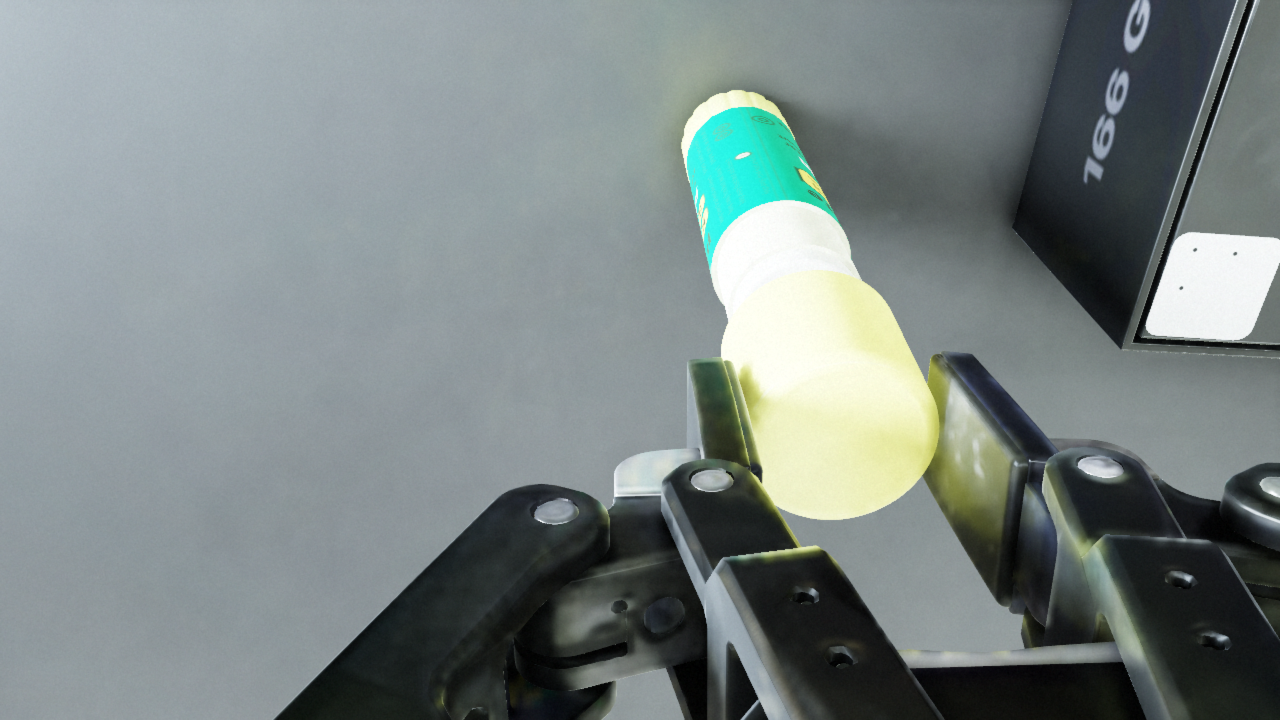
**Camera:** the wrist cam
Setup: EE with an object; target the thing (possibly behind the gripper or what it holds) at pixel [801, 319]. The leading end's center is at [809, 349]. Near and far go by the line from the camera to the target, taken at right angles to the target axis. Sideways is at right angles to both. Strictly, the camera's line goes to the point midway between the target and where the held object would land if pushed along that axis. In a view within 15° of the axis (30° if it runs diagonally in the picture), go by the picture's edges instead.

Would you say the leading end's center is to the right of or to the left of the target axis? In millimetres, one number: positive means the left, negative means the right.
0.5

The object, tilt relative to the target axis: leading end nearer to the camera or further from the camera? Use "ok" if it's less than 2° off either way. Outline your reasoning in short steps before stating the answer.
If it were straight, the object would be seen about 30° from end-on
It's seen about 31° from end-on
Its rear end leans 31 - 30 = 1° further from the camera, so its leading end points nearer to the camera
Answer: ok

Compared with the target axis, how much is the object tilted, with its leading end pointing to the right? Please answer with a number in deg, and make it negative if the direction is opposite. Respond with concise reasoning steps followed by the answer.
Leading end at [809, 349]
20 mm back along its center line: [830, 411]
If it were straight, that would be at [831, 410]
The difference has a component of 1.7 px to the left
At about 6.41 px/mm, that's 1.7 / 6.41 = 0.3 mm
Its rear end leans asin(0.3 / 20) = 1° that way, so its leading end points to the right
Answer: 1

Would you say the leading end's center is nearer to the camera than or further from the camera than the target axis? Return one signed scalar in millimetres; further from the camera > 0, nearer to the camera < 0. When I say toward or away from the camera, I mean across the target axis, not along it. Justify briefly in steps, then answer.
Leading end at [809, 349], target at [801, 319]
Gap along the axis ≈ 19.3 mm
Pushed straight on, it lands at [791, 301]
Its miss has a component of 20.7 px nearer to the camera
Scale that way ≈ 4.63 px/mm
Offset = 20.7 / 4.63 = 4.5 mm
Answer: -4.5

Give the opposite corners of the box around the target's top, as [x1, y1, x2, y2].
[735, 260, 866, 376]

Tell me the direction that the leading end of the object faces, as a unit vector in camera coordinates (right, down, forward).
[-0.03, -0.50, 0.87]

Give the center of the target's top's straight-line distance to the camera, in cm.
20.9 cm

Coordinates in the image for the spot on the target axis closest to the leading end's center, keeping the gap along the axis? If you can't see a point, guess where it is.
[819, 369]
